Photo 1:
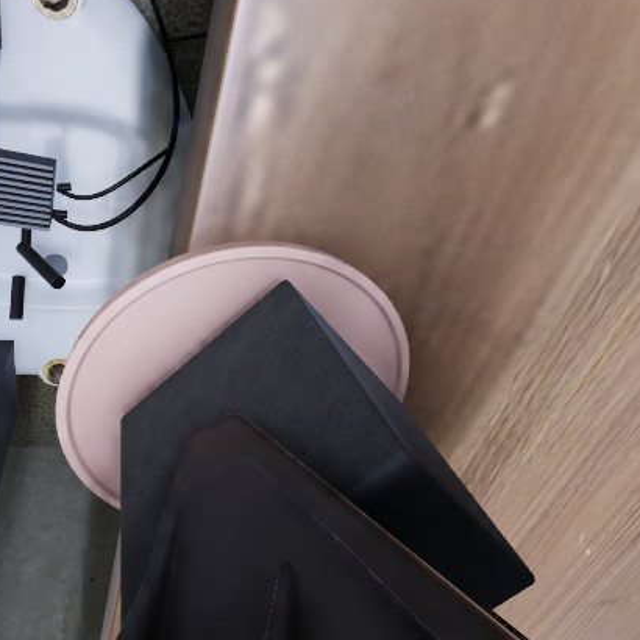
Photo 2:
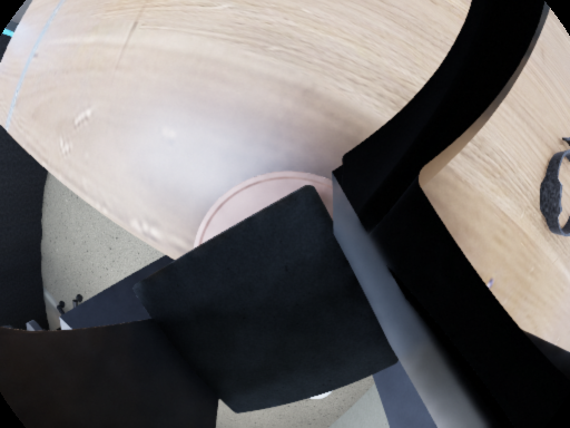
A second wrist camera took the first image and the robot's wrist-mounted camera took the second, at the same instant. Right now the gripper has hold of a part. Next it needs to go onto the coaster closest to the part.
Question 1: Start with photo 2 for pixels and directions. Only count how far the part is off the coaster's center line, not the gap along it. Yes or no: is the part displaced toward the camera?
Yes
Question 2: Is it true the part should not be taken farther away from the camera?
No
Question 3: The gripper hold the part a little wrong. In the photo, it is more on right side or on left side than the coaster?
Left side
